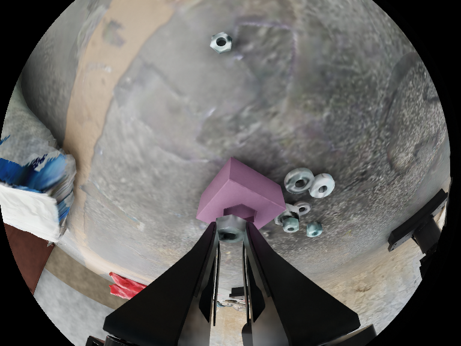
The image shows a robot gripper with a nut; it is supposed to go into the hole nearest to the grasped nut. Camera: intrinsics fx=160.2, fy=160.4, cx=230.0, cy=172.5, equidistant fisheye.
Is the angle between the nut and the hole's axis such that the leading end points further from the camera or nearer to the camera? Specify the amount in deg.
nearer, 2°
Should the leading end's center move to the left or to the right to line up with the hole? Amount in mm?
right, 5.5 mm
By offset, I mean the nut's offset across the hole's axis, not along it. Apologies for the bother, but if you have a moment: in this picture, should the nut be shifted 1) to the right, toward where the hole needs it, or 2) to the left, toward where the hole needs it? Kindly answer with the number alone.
1
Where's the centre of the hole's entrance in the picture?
(239, 216)
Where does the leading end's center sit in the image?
(230, 223)
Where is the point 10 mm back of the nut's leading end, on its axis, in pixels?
(229, 236)
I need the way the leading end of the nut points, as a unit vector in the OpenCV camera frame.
[0.06, -0.62, 0.78]
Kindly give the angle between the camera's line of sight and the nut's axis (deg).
57°
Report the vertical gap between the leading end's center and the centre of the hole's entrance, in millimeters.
5.8 mm
